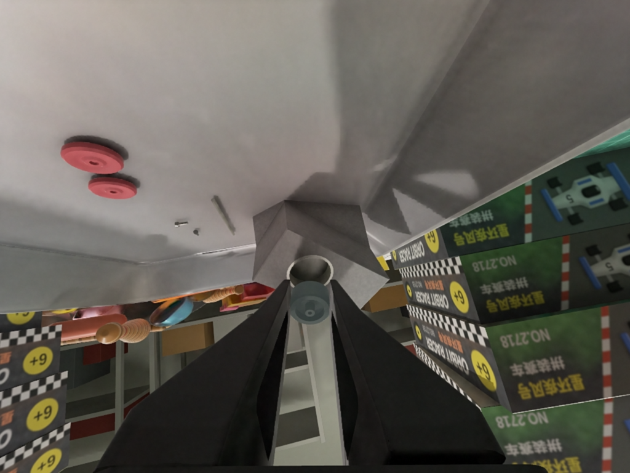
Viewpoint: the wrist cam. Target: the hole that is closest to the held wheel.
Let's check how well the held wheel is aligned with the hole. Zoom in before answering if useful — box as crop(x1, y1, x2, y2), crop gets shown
crop(250, 240, 350, 340)
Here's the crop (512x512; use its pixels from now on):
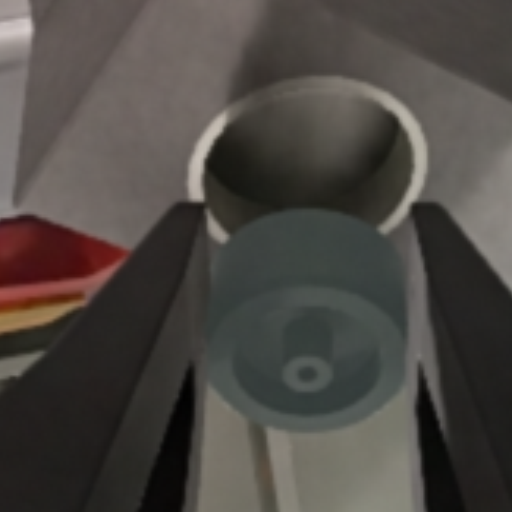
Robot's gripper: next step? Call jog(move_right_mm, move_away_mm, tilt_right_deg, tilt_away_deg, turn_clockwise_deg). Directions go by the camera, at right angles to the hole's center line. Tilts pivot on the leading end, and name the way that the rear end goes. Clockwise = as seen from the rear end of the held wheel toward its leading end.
jog(2.2, -12.1, 8, 4, 0)
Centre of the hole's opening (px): [309, 175]
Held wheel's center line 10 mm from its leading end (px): [307, 354]
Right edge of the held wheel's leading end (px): [407, 271]
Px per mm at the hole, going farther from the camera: 7.5
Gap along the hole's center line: 2.7 mm
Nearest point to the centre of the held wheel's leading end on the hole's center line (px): [313, 193]
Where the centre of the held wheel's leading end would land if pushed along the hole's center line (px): [304, 264]
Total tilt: 9°
